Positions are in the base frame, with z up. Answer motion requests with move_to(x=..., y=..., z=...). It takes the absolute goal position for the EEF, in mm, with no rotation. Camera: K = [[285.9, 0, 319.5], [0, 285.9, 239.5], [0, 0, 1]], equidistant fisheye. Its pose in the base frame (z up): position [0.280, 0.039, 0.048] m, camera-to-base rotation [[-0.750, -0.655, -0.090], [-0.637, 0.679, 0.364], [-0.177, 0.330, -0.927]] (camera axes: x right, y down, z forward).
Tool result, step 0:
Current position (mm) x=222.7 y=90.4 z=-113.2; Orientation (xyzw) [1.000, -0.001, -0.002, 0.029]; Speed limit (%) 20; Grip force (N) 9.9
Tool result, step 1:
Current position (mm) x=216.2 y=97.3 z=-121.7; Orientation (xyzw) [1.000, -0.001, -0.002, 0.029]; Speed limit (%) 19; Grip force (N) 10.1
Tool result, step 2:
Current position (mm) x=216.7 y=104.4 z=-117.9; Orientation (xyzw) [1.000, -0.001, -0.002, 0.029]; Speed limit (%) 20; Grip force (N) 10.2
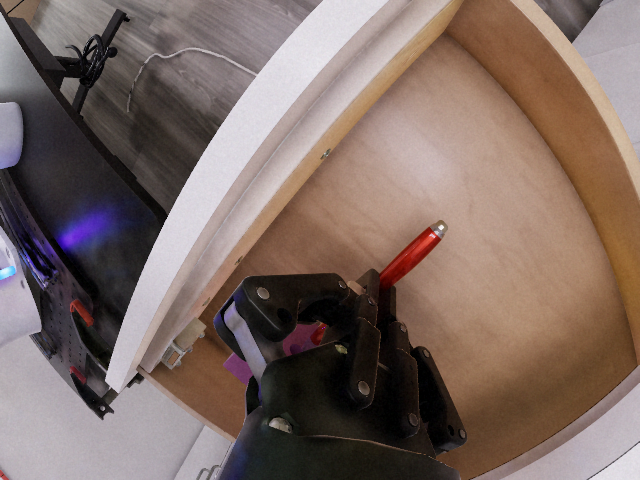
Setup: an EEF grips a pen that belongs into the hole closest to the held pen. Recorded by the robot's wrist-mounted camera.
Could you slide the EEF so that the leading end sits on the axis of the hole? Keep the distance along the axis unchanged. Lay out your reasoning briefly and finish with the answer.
Now at x=216.7 y=104.4 z=-117.9
Move by x=2.8 y=0.0 z=2.4
x: 216.7 + 2.8 = 219.5
y: 104.4 + 0.0 = 104.4
z: -117.9 + 2.4 = -115.5
Answer: move_to(x=219.5, y=104.4, z=-115.5)
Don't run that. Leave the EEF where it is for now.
move_to(x=216.7, y=104.4, z=-117.9)
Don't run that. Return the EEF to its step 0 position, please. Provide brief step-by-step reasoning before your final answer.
Now at x=216.7 y=104.4 z=-117.9
Move by x=6.0 y=-14.0 z=4.7
x: 216.7 + 6.0 = 222.7
y: 104.4 - 14.0 = 90.4
z: -117.9 + 4.7 = -113.2
Answer: move_to(x=222.7, y=90.4, z=-113.2)
